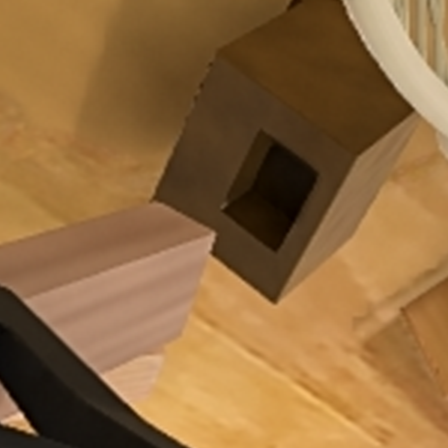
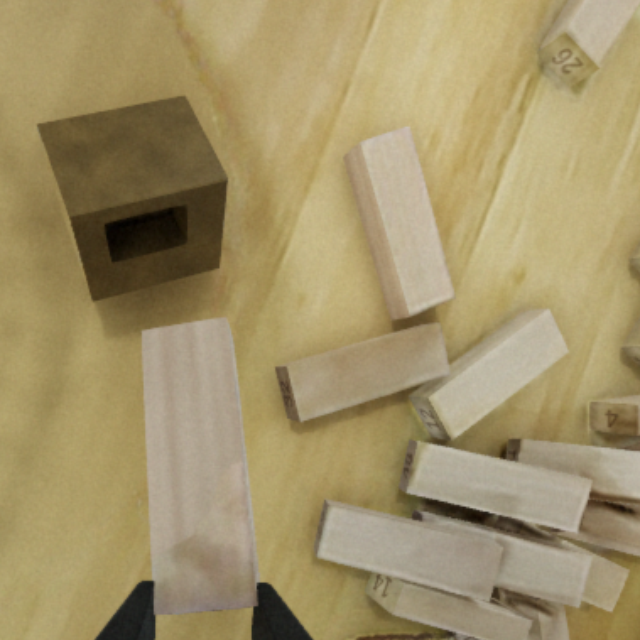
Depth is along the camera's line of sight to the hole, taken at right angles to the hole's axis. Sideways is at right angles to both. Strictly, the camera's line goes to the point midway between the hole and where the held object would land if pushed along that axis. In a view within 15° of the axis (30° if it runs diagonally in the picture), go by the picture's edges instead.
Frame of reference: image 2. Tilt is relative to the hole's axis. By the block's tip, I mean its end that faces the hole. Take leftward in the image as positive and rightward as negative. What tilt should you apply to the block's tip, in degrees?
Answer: 16.1°

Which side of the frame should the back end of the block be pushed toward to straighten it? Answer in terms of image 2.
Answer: Right

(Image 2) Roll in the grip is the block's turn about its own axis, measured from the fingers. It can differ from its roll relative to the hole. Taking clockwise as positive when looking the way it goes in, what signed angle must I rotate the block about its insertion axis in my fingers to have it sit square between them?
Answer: 11.2°

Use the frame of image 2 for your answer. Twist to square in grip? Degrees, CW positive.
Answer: +11.2°

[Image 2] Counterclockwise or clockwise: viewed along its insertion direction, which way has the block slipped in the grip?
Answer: It has slipped counterclockwise in the grip.

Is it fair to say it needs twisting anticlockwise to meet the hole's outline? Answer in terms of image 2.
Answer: No

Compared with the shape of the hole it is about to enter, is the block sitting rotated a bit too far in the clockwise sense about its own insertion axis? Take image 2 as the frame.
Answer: No

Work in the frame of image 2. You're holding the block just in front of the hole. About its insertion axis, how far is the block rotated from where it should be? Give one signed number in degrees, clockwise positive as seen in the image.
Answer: -13.4°
